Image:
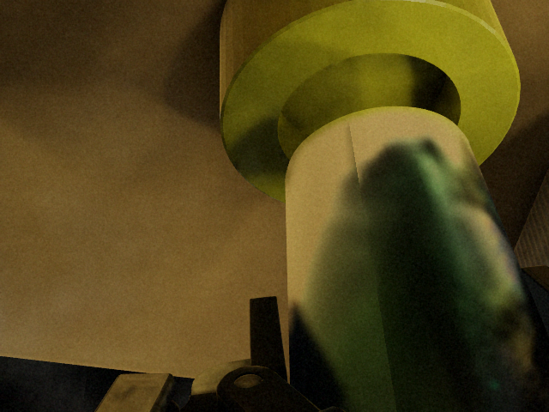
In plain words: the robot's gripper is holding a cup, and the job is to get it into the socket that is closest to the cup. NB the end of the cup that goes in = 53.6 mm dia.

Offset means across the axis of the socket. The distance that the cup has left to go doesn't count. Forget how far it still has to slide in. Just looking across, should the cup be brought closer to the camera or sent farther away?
farther away

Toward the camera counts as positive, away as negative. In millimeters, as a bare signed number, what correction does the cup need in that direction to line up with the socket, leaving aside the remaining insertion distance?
-5

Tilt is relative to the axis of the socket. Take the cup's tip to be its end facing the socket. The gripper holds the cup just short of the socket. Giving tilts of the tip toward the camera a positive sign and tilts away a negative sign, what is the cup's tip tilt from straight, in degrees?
+4°

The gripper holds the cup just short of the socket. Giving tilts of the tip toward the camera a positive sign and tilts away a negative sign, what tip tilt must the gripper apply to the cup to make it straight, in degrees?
-4°
